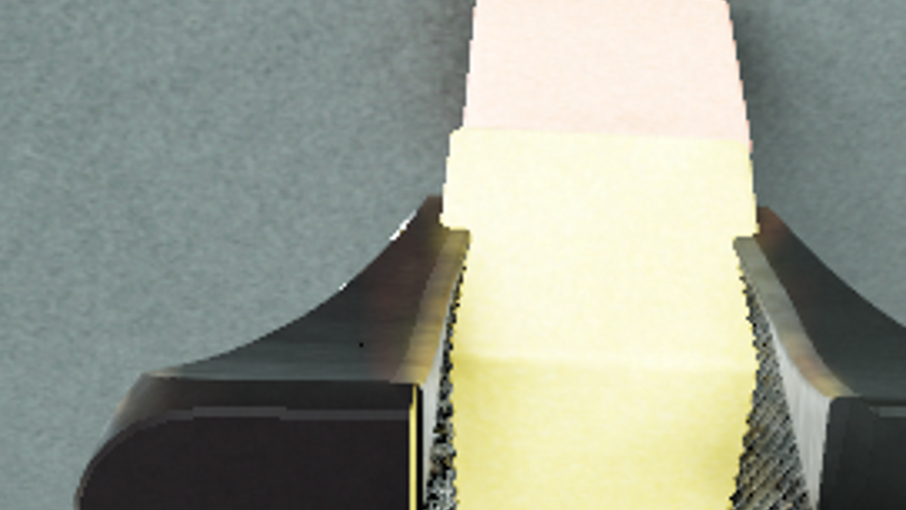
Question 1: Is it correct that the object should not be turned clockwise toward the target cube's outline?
No

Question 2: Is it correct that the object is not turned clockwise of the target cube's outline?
Yes

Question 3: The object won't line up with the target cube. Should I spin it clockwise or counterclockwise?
Spin it 4° clockwise.

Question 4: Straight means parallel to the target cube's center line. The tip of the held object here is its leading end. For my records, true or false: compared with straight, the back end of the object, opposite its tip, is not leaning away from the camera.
False

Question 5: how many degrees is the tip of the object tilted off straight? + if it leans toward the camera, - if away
+6°

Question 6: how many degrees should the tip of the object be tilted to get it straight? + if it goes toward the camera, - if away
-6°

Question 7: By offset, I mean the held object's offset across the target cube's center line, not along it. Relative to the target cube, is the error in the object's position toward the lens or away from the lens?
Toward the lens
